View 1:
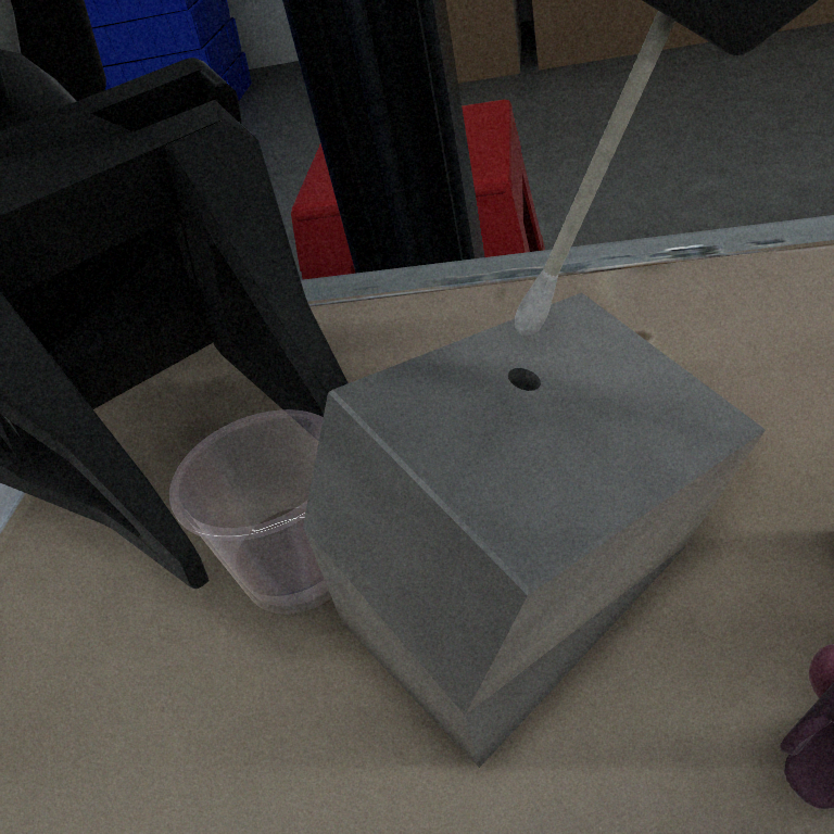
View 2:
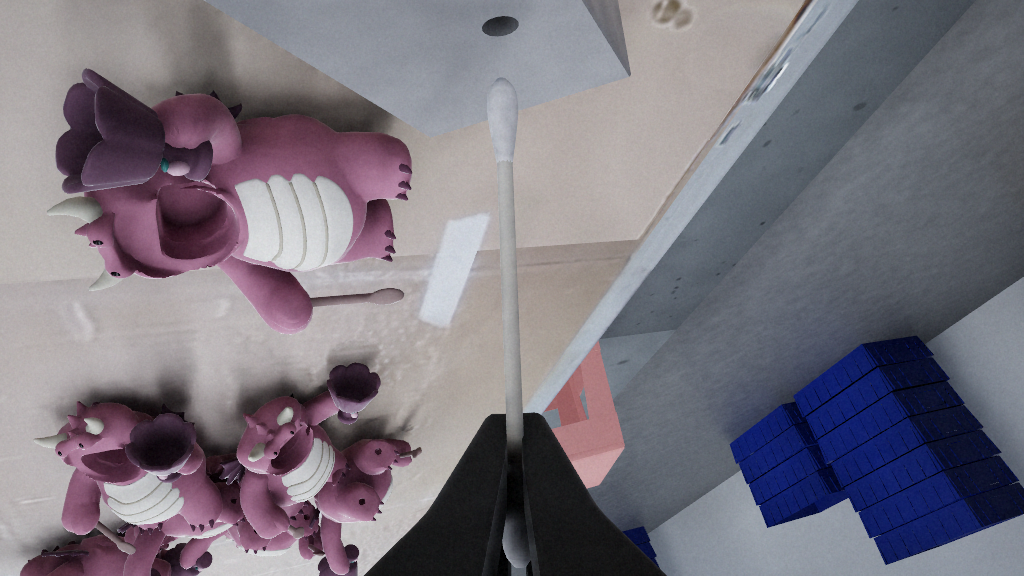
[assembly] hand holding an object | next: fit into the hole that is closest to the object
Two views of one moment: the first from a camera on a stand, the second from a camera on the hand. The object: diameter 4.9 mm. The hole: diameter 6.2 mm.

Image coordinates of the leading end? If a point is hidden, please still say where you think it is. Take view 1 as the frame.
(522, 334)
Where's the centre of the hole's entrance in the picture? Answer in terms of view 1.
(524, 379)
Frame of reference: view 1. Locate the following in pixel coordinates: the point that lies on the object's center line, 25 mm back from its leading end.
(577, 212)
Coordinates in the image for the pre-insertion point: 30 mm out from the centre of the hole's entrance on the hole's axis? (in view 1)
(580, 237)
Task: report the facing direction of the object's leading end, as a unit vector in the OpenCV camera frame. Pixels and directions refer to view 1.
[-0.23, 0.64, 0.73]
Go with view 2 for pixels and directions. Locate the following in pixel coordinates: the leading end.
(501, 78)
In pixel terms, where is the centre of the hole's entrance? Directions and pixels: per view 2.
(500, 26)
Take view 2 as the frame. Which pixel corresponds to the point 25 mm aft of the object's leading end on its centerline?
(507, 233)
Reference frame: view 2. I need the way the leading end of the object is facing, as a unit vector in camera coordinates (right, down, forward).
[-0.04, -0.98, 0.18]
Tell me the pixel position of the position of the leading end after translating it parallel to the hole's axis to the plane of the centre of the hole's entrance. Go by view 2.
(491, 11)
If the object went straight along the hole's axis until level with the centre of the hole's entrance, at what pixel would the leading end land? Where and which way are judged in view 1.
(503, 385)
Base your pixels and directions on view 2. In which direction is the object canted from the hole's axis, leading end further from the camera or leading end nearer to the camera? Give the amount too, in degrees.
1° further
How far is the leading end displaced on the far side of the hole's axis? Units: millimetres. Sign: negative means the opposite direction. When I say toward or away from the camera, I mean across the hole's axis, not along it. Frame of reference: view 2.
-4.9
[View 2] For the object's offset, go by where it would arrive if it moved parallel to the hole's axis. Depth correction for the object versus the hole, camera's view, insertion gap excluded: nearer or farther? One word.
farther
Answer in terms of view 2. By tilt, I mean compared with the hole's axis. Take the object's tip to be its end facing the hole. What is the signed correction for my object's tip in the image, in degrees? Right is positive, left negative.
-5°
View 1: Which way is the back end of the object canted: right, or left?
It's canted right.
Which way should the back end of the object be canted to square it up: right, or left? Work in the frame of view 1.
It should be canted left.
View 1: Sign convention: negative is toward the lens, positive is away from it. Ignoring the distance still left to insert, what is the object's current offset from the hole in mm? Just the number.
-3.9
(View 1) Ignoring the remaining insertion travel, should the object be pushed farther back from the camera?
Yes.
